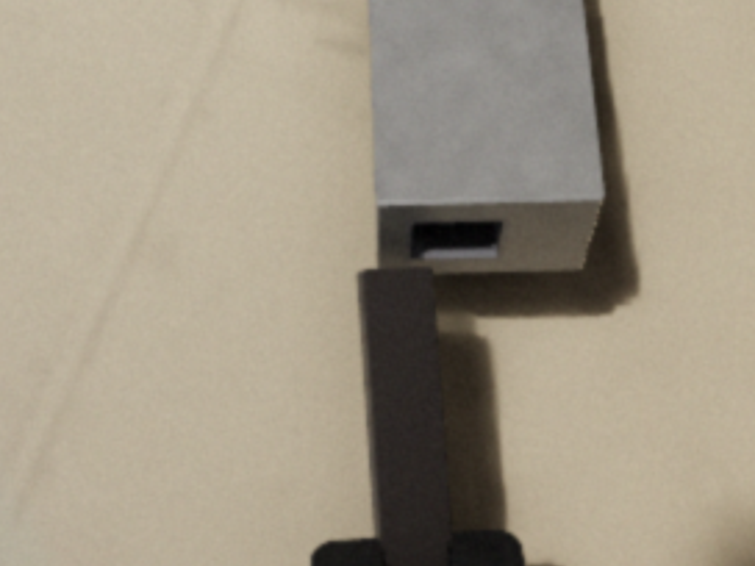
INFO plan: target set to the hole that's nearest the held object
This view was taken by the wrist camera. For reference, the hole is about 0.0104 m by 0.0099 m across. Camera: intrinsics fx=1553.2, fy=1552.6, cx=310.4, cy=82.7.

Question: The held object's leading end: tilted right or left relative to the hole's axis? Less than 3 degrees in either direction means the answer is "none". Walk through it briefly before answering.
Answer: Leading end at (393, 268)
20 mm back along its center line: (403, 451)
If it were straight, that would be at (400, 446)
The difference has a component of 1.8 px right
At about 9.33 px/mm, that's 1.8 / 9.33 = 0.2 mm
Its tail end leans asin(0.2 / 20) = 1° that way, so its leading end points left
Answer: none
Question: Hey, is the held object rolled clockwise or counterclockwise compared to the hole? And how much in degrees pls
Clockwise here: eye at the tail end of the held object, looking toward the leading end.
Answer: Clockwise, 4 degrees
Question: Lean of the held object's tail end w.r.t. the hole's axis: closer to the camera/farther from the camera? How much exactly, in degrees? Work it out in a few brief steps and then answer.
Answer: If it were straight, the held object would be seen about 68° from end-on
It's seen about 89° from end-on
Its tail end leans 89 - 68 = 21° farther from the camera, so its leading end points closer to the camera
Answer: Farther, 21 degrees
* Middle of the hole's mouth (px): (455, 240)
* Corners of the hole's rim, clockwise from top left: (412, 223), (503, 221), (497, 257), (410, 259)
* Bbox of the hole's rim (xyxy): [410, 221, 503, 259]
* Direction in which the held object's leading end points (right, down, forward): [-0.05, -0.99, 0.13]
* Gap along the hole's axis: 2.7 mm
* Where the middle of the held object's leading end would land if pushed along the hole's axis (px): (392, 245)
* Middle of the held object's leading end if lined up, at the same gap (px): (457, 263)
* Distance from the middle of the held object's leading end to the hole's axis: 7.0 mm
